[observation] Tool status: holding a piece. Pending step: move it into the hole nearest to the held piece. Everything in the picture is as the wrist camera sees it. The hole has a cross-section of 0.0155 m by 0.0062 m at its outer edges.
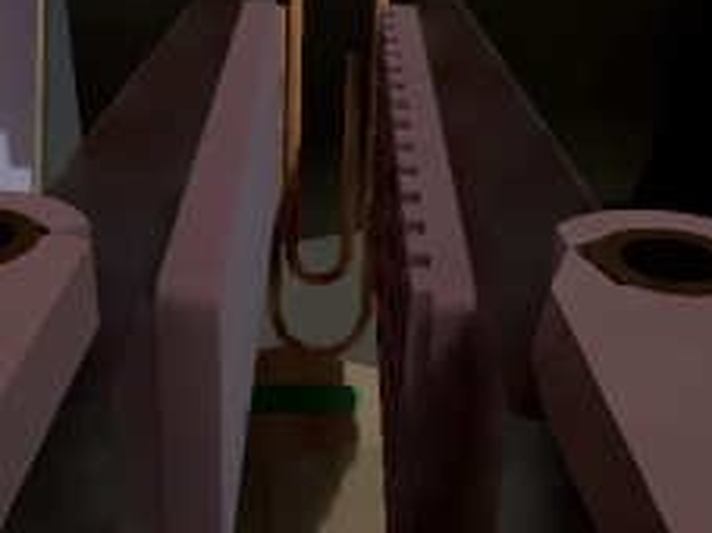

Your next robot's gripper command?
Shift the piece 4.0 mm left and 2.8 mm closer to the camera. Then slide it straight in.

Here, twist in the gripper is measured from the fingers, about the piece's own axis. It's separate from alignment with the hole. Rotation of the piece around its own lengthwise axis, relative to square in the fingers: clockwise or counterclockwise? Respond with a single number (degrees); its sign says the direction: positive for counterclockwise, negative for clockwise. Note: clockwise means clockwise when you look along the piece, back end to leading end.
-0.3

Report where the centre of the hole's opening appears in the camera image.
(279, 398)

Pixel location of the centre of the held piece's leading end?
(319, 356)

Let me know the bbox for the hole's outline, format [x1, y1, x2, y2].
[198, 383, 356, 414]

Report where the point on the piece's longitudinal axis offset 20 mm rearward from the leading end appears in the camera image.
(324, 166)

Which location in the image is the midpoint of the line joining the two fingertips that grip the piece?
(326, 114)

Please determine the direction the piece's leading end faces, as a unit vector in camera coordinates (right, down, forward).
[-0.02, 0.91, 0.41]

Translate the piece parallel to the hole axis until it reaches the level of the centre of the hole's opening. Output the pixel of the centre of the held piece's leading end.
(318, 386)
